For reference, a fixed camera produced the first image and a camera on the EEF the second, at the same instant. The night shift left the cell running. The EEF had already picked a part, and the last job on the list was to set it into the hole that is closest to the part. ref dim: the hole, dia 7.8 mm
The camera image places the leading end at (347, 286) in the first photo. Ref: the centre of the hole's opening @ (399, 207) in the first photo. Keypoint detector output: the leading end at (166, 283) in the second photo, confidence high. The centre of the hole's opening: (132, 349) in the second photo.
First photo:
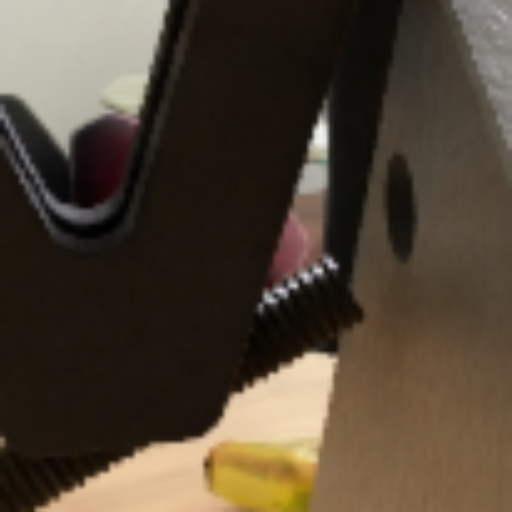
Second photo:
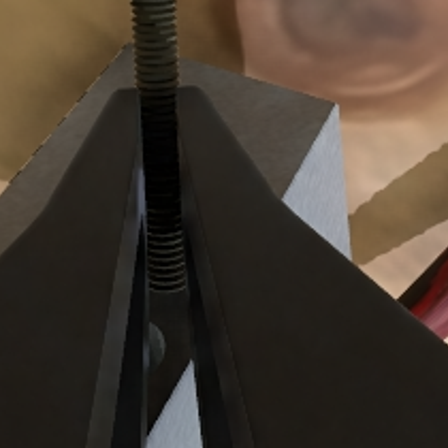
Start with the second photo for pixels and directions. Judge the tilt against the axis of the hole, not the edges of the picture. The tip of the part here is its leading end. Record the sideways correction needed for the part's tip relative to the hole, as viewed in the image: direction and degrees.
Right, 12°
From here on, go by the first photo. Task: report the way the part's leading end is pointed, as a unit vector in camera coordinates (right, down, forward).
[0.86, -0.51, 0.10]
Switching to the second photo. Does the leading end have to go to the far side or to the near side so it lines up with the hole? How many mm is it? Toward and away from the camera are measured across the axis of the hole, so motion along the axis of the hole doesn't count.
near side, 5.4 mm
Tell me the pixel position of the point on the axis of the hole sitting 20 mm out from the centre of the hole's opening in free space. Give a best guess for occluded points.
(101, 244)
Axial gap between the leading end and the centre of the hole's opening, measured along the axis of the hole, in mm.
2.6 mm
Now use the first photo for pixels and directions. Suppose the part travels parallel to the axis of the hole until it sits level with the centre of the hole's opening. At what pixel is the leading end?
(382, 284)
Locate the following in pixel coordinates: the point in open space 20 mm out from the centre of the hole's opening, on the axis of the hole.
(112, 220)
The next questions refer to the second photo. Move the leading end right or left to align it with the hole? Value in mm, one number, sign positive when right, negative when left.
-6.2
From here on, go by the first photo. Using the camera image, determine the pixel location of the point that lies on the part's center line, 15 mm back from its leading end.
(166, 391)
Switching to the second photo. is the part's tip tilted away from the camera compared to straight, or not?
no
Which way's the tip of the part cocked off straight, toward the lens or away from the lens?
Toward
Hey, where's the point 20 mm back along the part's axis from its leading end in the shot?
(159, 126)
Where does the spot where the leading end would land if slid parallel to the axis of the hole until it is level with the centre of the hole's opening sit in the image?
(170, 295)
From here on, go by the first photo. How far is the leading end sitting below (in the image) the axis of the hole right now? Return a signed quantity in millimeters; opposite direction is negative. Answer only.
5.4
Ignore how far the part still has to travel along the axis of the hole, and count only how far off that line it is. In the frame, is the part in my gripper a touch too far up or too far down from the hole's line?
down
